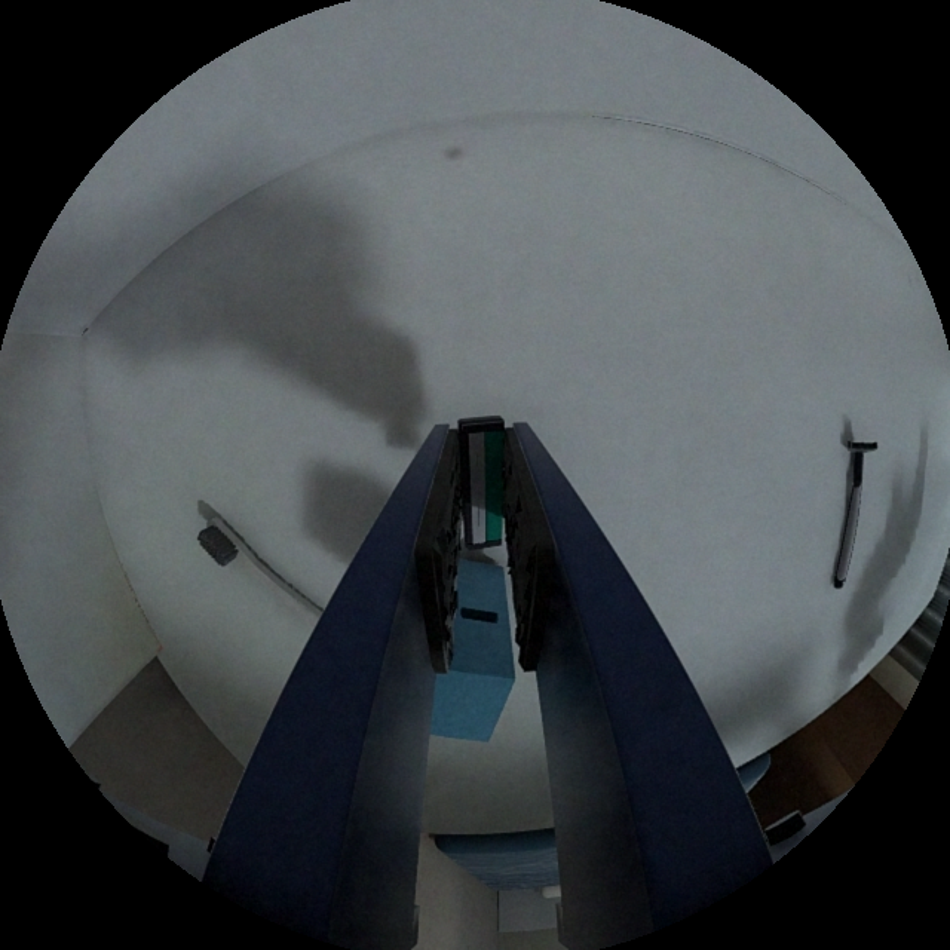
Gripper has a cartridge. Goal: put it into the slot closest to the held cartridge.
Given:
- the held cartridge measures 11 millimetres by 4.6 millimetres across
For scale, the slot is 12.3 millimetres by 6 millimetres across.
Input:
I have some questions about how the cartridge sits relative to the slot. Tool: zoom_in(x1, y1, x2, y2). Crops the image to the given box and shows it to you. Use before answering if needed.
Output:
zoom_in(360, 380, 660, 680)
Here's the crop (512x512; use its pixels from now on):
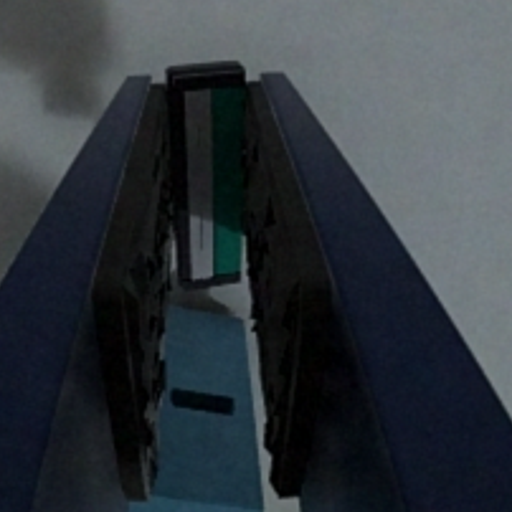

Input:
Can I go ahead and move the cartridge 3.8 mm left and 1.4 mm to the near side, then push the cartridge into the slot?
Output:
Not yet. That move goes the wrong way. Swing the cartridge's rear end 10 deg right and 18 deg to the far side, pivoting on its leading end. Twist it 14 deg clockwise, as seen from its rear end. Shift the cartridge 3.8 mm right and 1.4 mm to the near side. Then slide it straight in.

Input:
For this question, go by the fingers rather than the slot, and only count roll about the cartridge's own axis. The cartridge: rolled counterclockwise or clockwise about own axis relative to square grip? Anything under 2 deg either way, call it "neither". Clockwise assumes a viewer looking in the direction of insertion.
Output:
counterclockwise
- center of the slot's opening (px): [202, 401]
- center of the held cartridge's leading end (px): [209, 280]

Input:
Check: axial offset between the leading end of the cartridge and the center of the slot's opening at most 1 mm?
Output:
no
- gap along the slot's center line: 24.4 mm
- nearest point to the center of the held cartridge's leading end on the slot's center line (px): [230, 288]
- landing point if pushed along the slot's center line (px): [183, 392]
